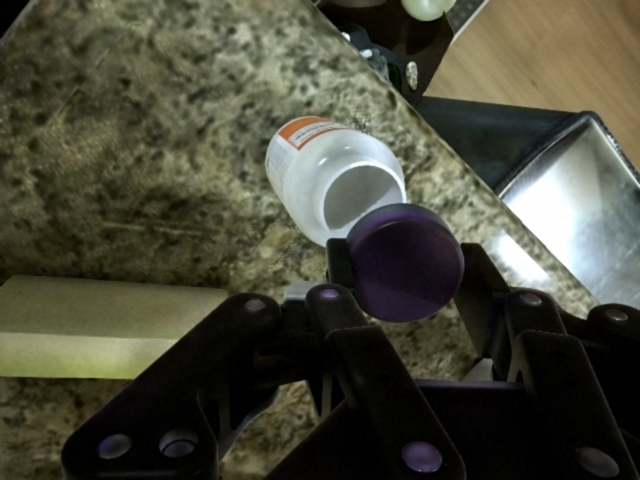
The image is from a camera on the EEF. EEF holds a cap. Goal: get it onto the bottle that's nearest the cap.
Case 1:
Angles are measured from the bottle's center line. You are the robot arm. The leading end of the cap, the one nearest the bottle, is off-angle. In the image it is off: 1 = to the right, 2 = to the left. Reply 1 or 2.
1
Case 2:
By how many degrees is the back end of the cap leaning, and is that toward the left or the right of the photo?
11.6°, toward the left.
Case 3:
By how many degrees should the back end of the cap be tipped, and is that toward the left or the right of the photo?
11.6°, toward the right.
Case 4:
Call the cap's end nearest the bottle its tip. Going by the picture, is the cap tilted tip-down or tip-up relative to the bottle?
tip-up
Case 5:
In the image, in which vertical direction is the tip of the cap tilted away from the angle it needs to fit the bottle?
Up
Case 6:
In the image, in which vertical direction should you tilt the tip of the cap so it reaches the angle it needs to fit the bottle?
Down
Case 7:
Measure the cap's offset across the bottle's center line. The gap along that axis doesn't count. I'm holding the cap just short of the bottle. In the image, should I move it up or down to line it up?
up
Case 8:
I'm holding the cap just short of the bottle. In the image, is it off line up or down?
down
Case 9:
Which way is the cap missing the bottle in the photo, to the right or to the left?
It's missing it to the right.
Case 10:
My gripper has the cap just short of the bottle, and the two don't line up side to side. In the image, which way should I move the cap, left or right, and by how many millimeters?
Left, 6.6 mm
